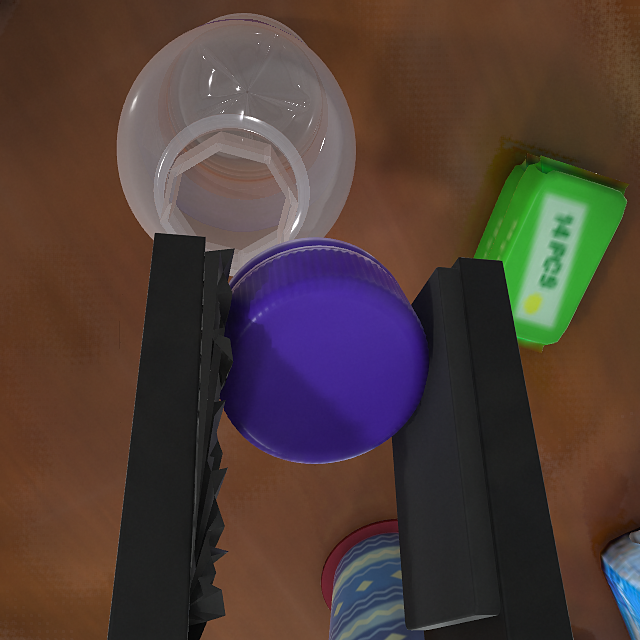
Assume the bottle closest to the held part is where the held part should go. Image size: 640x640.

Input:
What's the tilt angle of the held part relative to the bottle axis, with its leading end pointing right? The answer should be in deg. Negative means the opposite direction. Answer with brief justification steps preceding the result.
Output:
Leading end at (310, 326)
10 mm back along its center line: (320, 357)
If it were straight, that would be at (314, 353)
The difference has a component of 5.4 px right
At about 6.94 px/mm, that's 5.4 / 6.94 = 0.8 mm
Its tail end leans asin(0.8 / 10) = 5° that way, so its leading end points left
=> -5
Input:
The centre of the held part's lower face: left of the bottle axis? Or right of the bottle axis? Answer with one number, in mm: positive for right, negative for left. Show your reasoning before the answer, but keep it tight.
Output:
Leading end at (310, 326), bottle at (228, 213)
Gap along the axis ≈ 24.5 mm
Pushed straight on, it lands at (302, 275)
Its miss has a component of 71.3 px right
Scale that way ≈ 5.5 px/mm
Offset = 71.3 / 5.5 = 13.0 mm
=> 13.0
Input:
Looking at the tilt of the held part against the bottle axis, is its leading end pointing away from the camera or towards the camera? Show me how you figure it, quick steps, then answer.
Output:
If it were straight, the held part would be seen about 23° from end-on
It's seen about 28° from end-on
Its tail end leans 28 - 23 = 5° away from the camera, so its leading end points towards the camera
=> Towards
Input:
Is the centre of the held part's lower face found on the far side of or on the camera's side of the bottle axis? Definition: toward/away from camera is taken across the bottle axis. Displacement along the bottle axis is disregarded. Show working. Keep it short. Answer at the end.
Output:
Leading end at (310, 326), bottle at (228, 213)
Gap along the axis ≈ 24.5 mm
Pushed straight on, it lands at (302, 275)
Its miss has a component of 63.9 px away from the camera
Scale that way ≈ 5.29 px/mm
Offset = 63.9 / 5.29 = 12.1 mm
=> Far side
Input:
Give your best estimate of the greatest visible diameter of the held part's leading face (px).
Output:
191
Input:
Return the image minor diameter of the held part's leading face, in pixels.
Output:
168
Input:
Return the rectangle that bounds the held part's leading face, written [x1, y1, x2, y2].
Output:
[214, 236, 403, 406]
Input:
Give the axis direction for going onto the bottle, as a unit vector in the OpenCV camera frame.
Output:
[-0.07, -0.38, 0.92]
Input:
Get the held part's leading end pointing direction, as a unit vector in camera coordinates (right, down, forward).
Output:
[-0.15, -0.45, 0.88]
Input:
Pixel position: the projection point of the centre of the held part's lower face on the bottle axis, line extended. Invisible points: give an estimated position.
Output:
(222, 253)
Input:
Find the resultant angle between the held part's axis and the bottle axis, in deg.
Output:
6
